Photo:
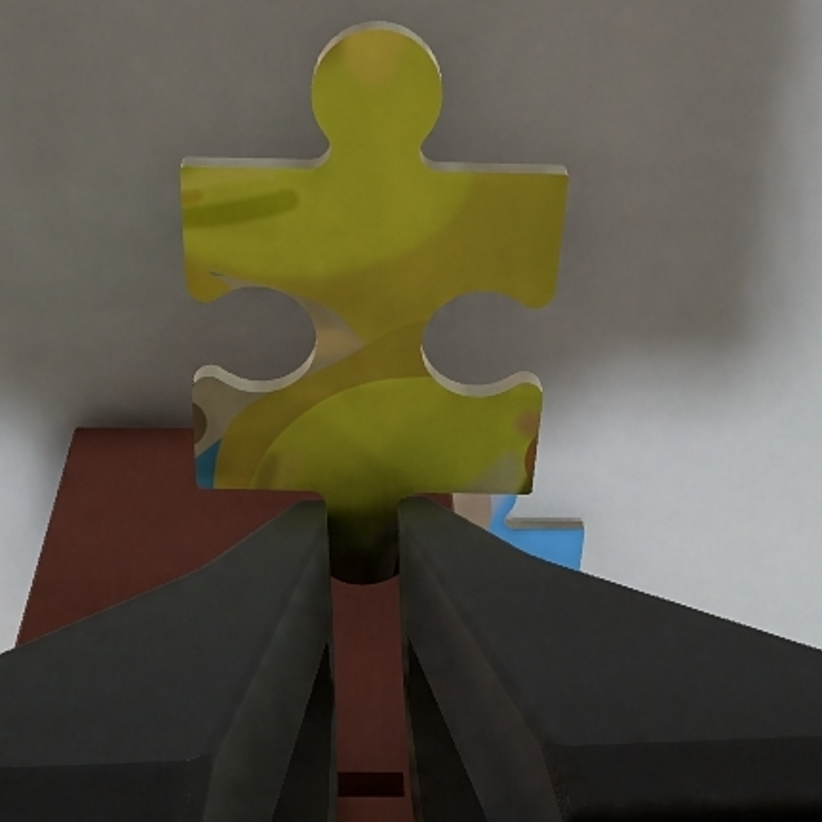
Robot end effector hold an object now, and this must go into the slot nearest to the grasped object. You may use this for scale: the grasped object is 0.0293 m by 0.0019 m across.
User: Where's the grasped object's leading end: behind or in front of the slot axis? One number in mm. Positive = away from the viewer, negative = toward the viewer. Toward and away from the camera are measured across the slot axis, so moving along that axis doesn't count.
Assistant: 6.9

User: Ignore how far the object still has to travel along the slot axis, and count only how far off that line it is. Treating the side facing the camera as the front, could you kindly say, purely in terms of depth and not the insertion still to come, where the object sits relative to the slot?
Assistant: Behind it

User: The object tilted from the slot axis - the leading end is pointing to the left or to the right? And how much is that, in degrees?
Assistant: 0°

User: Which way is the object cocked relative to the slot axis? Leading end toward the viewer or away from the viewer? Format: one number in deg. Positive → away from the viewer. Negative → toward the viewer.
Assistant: -1

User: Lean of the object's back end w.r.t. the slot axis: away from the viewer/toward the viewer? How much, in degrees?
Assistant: 1° away

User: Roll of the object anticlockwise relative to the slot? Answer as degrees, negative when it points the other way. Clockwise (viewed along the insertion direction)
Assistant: -1

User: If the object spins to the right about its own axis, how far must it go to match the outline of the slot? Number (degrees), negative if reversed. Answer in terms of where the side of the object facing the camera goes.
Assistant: 1

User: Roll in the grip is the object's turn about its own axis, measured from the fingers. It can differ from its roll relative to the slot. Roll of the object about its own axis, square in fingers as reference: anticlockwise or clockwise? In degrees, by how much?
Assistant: 1° clockwise
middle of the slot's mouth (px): (246, 783)
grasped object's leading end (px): (361, 578)
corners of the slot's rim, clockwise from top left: (90, 770), (404, 771), (405, 796), (85, 795)
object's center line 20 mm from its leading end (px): (367, 390)
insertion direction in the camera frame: [-0.01, 0.80, 0.61]
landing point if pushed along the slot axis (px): (357, 730)
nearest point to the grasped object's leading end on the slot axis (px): (239, 629)
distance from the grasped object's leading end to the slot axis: 13.0 mm
